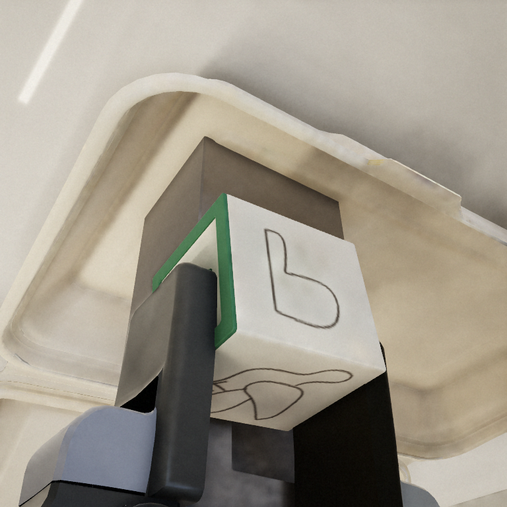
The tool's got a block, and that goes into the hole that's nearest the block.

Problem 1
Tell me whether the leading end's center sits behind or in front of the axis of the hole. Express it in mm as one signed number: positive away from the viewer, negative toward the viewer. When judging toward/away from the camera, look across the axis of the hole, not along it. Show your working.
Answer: Leading end at [219, 354], hole at [294, 414]
Gap along the axis ≈ 3.5 mm
Pushed straight in, it lands at [211, 361]
Its miss has a component of 39.1 px toward the viewer
Scale that way ≈ 3.47 px/mm
Offset = 39.1 / 3.47 = 11.3 mm
So: -11.3
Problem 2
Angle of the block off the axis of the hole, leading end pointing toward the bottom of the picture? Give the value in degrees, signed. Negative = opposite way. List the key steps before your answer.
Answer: Leading end at [219, 354]
20 mm back along its center line: [272, 305]
If it were straight, that would be at [273, 307]
The difference has a component of 2.4 px toward the top of the picture
At about 5.36 px/mm, that's 2.4 / 5.36 = 0.4 mm
Its back end leans asin(0.4 / 20) = 1° that way, so its leading end points toward the bottom of the picture
So: 1
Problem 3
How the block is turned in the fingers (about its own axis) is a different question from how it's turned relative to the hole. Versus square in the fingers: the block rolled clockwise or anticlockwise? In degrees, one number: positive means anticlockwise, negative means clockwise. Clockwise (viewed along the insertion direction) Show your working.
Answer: Across its leading end, its midline runs from [149, 336] to [281, 369]
Square in the fingers, that would run from [149, 331] to [281, 374]
So it's rolled about 4° anticlockwise
So: 4
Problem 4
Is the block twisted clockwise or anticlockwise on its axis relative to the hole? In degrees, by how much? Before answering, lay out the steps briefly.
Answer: Across its leading end, its midline runs from [149, 336] to [281, 369]
Matched to the hole, that would run from [149, 332] to [281, 372]
So it's rolled about 3° anticlockwise
So: anticlockwise, 3 degrees
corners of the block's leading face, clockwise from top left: [152, 277], [274, 314], [288, 432], [145, 406]
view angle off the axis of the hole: 44 degrees
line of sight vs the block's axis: 42 degrees
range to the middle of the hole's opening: 13.0 cm
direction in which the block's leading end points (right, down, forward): [-0.54, 0.56, 0.63]
